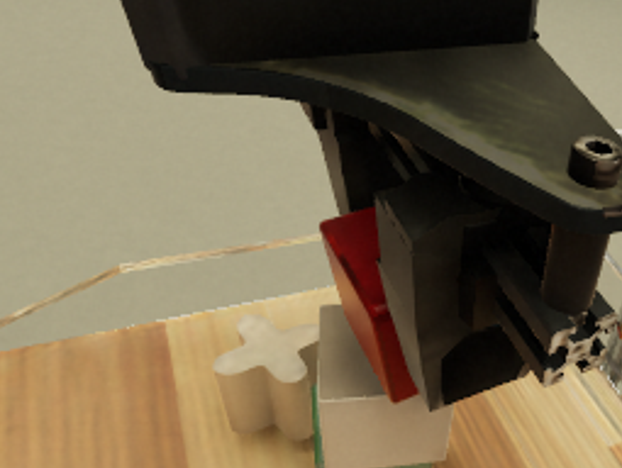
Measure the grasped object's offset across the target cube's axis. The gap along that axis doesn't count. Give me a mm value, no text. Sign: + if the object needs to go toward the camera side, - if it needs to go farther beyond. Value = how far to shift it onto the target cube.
-2
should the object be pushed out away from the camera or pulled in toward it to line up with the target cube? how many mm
pushed out away from the camera, 2 mm
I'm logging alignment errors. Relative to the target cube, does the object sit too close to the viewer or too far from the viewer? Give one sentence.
It sits too close to the viewer.
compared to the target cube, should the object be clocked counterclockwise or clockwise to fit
clockwise
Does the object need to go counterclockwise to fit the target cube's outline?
No
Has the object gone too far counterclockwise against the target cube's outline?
Yes
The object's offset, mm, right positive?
10 mm
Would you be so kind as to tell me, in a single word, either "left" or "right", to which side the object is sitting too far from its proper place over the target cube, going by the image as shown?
right
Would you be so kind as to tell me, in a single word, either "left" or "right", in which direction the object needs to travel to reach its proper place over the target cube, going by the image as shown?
left
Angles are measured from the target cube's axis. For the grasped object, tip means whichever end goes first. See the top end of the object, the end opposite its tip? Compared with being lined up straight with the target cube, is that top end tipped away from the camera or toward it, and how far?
Toward the camera, 4 degrees.
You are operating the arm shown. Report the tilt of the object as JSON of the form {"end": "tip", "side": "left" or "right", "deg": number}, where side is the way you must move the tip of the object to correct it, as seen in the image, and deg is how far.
{"end": "tip", "side": "left", "deg": 8}
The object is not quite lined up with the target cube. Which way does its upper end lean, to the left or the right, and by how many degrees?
To the left, 8°
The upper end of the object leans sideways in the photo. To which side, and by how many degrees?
Left, 8°
